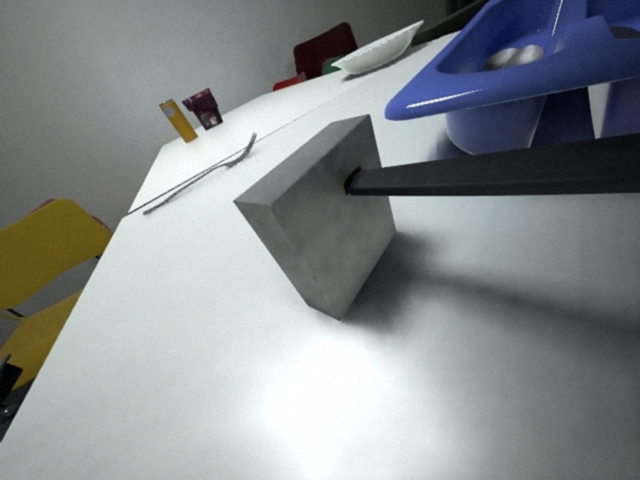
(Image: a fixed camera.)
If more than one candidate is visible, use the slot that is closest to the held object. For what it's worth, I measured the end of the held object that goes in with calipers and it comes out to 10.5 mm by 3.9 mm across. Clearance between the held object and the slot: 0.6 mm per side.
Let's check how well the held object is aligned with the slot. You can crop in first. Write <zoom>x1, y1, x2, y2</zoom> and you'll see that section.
<zoom>320, 150, 470, 300</zoom>
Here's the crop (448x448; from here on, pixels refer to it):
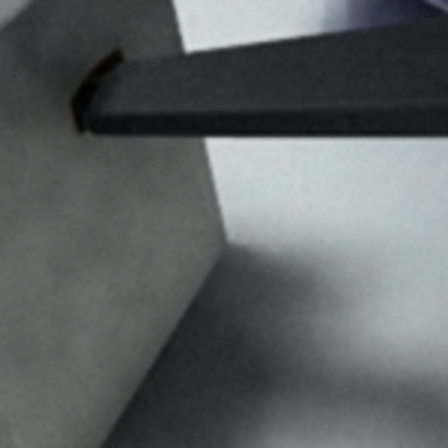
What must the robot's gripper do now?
Swing the held object's back end 3.6 degrees toward the bottom of the picture and 2.2 degrees away from the viewer, pivoting on its leading end. Roll it 5.2 degrees clockwise, as seen from its back end. Shift the held object 1.0 mm toward the top of the picture and 2.0 mm away from the viewer. Then slide it straight in.
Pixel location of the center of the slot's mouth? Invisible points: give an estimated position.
[99, 89]
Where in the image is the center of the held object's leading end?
[99, 98]
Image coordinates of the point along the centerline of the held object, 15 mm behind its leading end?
[224, 88]
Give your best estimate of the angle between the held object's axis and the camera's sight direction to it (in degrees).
53.6
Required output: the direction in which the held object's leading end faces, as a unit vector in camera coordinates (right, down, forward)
[-0.71, -0.11, 0.69]
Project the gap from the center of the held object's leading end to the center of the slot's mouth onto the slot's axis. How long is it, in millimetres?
1.4 mm
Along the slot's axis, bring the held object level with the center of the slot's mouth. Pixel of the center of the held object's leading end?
[88, 98]
